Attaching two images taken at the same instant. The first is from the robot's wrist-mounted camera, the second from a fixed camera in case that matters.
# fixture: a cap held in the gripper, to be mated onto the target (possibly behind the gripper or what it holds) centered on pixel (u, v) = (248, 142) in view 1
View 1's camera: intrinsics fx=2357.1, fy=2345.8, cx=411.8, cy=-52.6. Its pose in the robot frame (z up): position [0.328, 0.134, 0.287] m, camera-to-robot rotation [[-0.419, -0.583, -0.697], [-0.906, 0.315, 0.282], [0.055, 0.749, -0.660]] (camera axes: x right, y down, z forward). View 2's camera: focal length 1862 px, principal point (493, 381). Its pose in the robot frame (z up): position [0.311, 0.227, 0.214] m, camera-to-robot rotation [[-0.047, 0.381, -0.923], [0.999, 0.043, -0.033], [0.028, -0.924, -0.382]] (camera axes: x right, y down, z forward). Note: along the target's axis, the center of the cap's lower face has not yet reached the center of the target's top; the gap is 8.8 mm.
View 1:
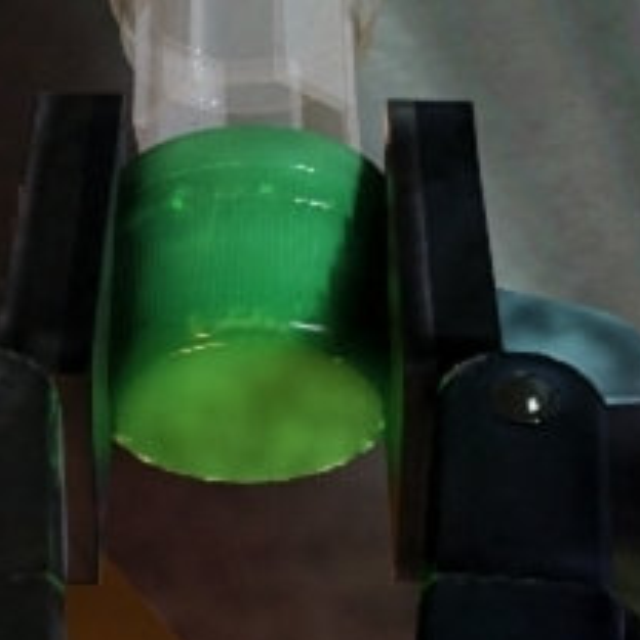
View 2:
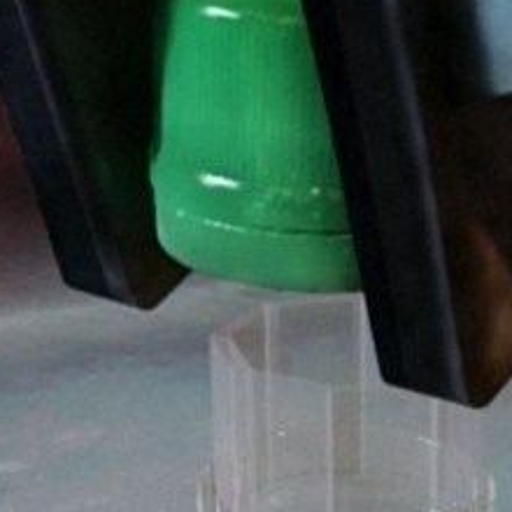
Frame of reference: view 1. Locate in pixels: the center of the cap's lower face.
(250, 210)
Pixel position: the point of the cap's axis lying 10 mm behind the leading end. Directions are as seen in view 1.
(250, 310)
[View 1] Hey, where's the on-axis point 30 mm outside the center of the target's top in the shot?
(252, 443)
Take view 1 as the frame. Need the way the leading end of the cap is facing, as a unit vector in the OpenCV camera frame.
[-0.05, -0.75, 0.66]
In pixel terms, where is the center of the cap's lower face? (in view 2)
(331, 236)
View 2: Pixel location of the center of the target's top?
(347, 340)
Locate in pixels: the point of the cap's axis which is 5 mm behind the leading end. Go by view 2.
(331, 171)
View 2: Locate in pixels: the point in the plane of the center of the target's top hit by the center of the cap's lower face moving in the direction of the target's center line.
(332, 347)
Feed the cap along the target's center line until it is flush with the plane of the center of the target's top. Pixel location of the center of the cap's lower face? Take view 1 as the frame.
(249, 128)
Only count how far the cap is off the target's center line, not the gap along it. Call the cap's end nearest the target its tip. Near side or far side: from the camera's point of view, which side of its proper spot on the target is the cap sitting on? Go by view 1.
Near side
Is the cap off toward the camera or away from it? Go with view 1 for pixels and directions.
toward
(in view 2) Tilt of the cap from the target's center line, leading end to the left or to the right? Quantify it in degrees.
left, 1 degree
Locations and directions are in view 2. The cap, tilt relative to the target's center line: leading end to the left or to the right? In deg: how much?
left, 1 degree
